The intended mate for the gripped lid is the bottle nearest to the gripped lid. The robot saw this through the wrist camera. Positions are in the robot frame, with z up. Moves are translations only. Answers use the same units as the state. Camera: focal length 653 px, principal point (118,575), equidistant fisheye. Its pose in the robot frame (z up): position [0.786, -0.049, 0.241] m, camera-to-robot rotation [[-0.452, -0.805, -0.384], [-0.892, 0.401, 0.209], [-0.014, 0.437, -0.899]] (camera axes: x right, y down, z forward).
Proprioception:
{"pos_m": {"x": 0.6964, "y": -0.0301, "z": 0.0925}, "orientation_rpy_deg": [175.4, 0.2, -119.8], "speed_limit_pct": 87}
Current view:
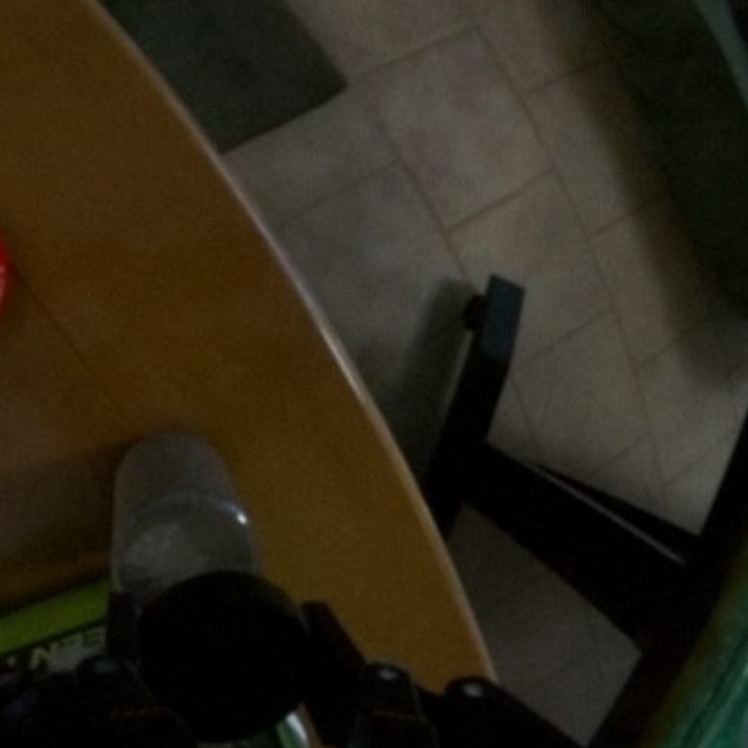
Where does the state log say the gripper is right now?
{"x": 0.6964, "y": -0.0301, "z": 0.0925}
